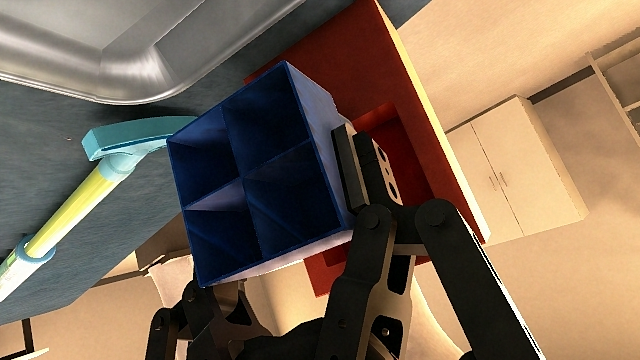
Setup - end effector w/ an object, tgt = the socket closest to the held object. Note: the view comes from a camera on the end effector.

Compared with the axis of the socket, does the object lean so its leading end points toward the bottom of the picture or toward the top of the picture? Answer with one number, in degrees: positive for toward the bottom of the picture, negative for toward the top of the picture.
3
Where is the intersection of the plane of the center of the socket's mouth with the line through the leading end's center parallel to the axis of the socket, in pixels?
(323, 190)
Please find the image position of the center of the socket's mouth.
(358, 186)
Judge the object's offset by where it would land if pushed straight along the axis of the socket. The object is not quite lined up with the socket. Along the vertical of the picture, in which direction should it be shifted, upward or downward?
Upward
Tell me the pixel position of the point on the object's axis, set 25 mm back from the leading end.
(291, 185)
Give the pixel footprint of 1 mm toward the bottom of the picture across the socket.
2.0
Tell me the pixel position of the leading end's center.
(316, 189)
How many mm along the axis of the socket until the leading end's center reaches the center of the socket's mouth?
7.6 mm
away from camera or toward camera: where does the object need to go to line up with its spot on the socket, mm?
toward camera, 19.6 mm
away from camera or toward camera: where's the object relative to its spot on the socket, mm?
away from camera, 19.6 mm
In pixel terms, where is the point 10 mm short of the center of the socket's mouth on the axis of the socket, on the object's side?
(350, 185)
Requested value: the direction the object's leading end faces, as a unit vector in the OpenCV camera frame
[0.45, 0.10, 0.88]
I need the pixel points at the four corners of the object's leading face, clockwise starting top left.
(256, 162), (347, 111), (392, 224), (287, 265)
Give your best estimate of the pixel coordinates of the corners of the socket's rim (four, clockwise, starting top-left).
(288, 156), (392, 99), (447, 224), (327, 267)
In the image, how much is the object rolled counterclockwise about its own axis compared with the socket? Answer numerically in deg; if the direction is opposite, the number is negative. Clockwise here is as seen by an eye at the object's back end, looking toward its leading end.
0
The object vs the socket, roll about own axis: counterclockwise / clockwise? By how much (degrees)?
0°
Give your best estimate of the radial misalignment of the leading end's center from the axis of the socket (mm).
19.8
